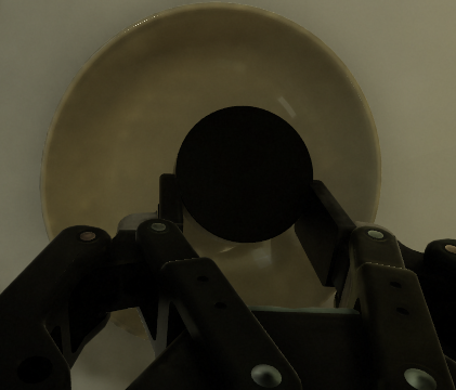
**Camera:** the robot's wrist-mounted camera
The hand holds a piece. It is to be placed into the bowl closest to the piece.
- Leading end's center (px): [236, 180]
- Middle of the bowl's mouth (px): [215, 190]
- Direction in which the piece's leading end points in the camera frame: [-0.08, 0.14, 0.99]
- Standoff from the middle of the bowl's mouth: 0.009 m
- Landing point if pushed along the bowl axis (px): [232, 175]

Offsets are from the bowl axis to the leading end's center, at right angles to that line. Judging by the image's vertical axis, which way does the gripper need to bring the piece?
Down

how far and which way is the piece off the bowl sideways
7 mm right

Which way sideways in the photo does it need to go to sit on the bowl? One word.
left

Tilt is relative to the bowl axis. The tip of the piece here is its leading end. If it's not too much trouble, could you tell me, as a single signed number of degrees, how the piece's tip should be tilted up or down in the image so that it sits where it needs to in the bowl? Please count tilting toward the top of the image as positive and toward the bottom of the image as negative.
+21°

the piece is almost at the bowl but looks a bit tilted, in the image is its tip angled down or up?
its tip is angled down.
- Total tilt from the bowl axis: 21°
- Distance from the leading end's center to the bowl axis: 0.009 m
